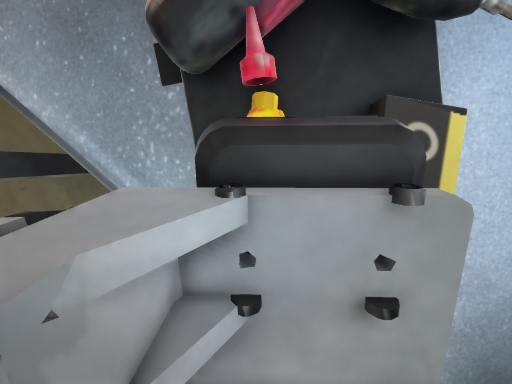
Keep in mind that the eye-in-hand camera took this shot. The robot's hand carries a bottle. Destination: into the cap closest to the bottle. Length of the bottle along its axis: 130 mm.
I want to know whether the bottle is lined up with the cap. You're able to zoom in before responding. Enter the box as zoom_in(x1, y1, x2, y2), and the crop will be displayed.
zoom_in(210, 40, 310, 140)
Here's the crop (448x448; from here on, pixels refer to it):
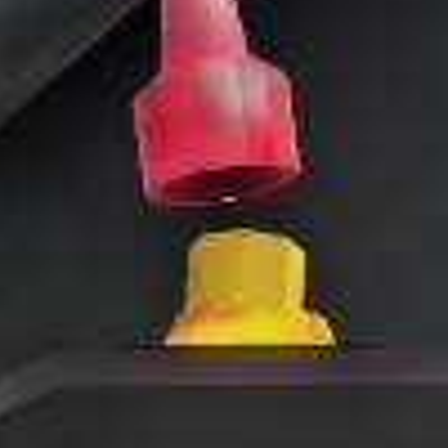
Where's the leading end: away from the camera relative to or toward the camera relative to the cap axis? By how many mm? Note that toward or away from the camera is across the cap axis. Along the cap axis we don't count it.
Unclear from this view: somewhere between 0.0 mm and 11.0 mm away. A closer look or another angle would help.
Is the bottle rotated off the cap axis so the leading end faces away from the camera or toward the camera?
away
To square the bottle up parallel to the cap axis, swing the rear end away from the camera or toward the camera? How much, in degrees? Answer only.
11° away
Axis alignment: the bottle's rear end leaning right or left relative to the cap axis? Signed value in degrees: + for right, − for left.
-10
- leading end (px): (246, 252)
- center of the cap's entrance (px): (222, 183)
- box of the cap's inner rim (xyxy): [158, 165, 287, 200]
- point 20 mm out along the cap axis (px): (240, 343)
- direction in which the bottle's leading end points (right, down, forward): [0.05, -1.00, -0.01]
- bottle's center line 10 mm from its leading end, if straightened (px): (255, 329)
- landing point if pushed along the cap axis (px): (239, 187)
